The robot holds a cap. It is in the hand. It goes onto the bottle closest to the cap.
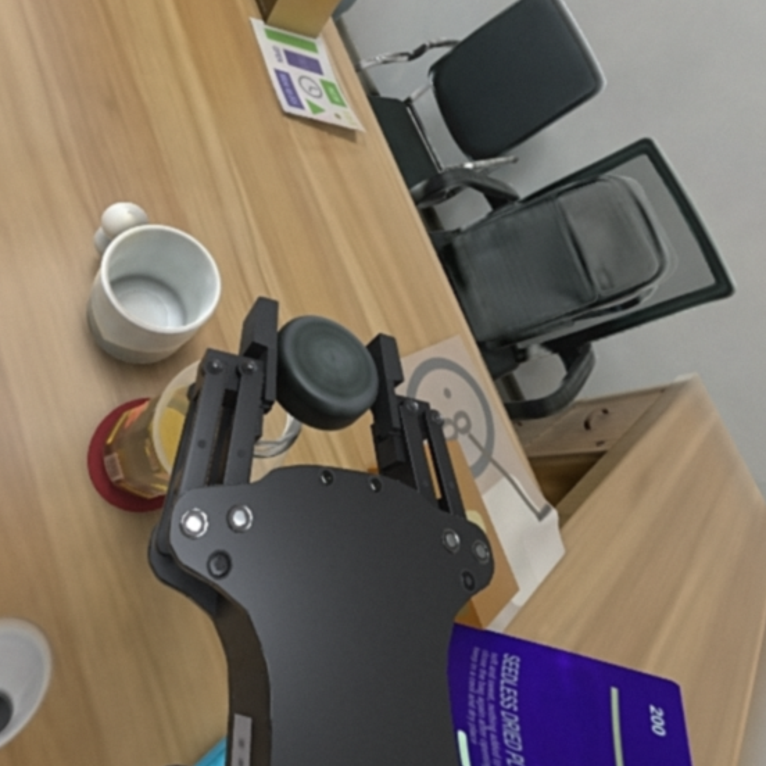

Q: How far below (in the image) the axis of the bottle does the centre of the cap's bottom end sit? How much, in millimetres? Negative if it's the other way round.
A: -2.9
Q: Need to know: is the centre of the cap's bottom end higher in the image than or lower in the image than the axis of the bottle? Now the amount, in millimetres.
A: 2.9 mm higher
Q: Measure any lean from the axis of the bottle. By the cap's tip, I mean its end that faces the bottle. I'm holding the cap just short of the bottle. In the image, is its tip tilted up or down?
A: Down
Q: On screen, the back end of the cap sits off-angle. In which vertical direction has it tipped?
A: Up
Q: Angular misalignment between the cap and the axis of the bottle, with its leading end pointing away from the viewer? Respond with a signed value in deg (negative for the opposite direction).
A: -7.2
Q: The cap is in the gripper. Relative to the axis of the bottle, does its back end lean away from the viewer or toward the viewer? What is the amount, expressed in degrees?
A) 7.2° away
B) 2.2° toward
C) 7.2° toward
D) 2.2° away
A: A
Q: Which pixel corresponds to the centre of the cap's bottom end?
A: (314, 377)
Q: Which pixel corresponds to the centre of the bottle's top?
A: (272, 402)
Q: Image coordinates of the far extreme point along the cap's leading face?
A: (352, 365)
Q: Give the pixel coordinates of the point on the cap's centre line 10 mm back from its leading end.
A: (329, 362)
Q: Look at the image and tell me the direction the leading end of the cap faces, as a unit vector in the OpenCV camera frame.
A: [-0.48, 0.60, 0.64]
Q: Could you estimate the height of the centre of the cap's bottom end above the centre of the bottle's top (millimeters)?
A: 37.2
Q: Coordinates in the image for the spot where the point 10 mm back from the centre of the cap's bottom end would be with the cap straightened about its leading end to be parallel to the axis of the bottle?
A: (330, 371)
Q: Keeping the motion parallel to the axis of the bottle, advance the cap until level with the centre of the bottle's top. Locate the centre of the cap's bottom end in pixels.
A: (268, 397)
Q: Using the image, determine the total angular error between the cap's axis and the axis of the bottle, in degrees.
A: 18.3
